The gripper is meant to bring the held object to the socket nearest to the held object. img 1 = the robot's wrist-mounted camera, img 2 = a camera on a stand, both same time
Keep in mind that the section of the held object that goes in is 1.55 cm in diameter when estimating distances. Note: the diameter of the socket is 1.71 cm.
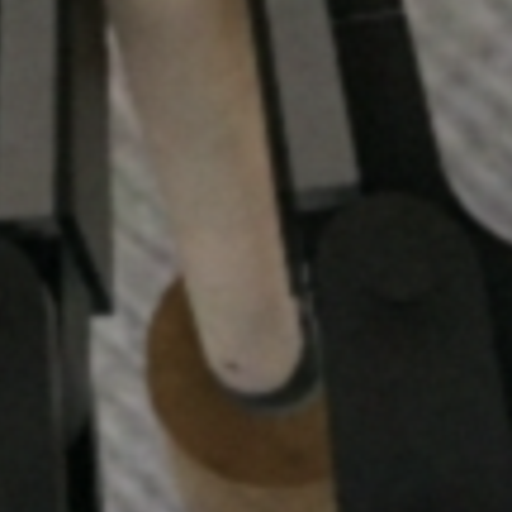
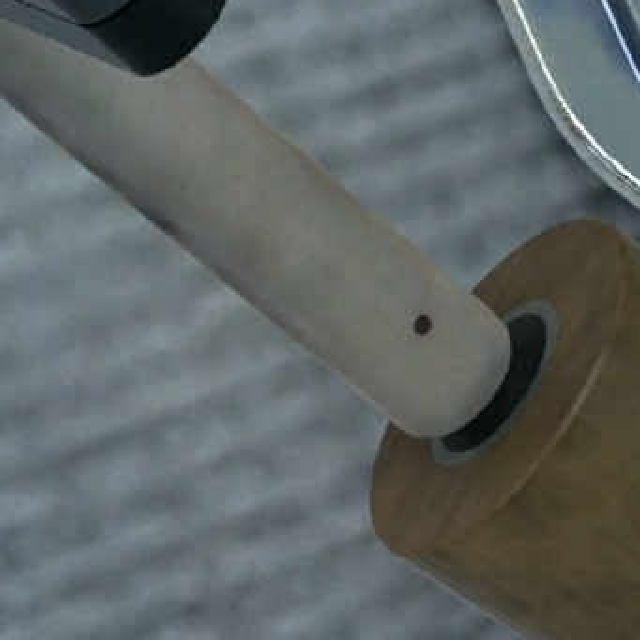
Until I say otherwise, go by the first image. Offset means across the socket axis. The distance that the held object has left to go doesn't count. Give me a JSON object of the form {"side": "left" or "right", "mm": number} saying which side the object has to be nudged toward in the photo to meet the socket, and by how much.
{"side": "right", "mm": 2.5}

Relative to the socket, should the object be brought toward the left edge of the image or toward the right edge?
It should be brought toward the right edge.

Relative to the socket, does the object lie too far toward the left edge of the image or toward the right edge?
It lies too far toward the left edge.

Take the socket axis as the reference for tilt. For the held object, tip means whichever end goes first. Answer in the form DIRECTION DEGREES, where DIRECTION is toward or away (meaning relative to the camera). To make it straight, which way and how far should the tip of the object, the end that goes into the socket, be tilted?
toward 8.6
